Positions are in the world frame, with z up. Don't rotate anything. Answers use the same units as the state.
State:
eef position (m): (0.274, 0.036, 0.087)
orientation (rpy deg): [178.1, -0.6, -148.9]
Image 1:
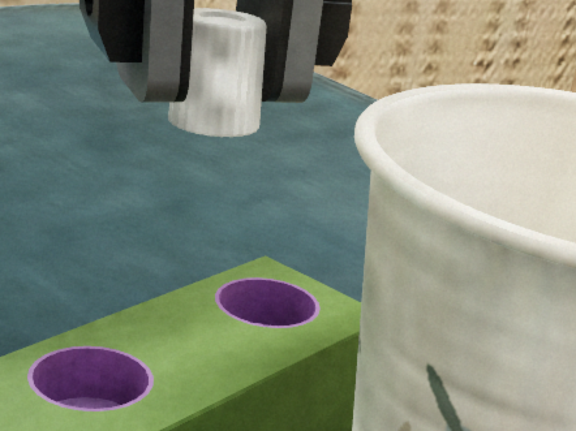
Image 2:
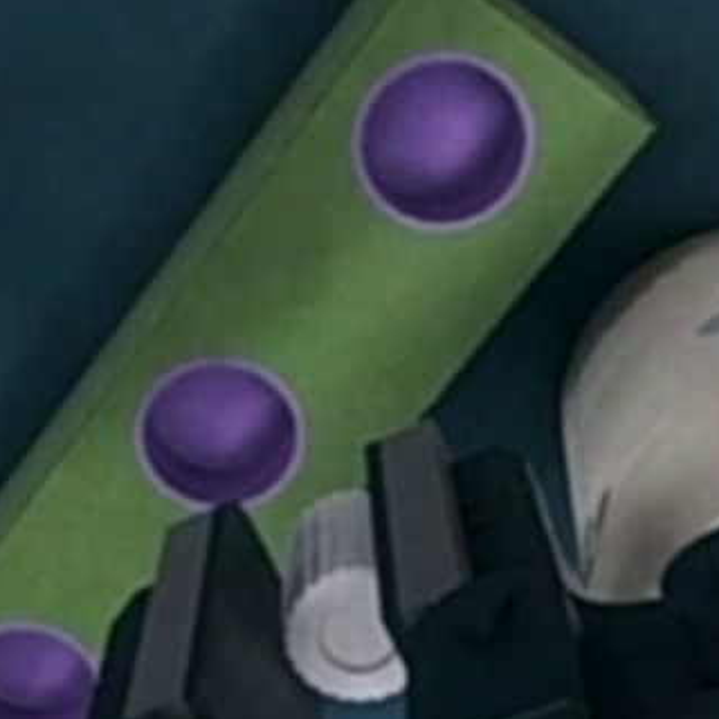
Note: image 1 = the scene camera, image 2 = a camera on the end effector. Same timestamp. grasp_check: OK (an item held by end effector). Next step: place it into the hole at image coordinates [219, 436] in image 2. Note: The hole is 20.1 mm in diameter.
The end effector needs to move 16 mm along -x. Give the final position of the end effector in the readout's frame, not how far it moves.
(0.258, 0.036, 0.087)
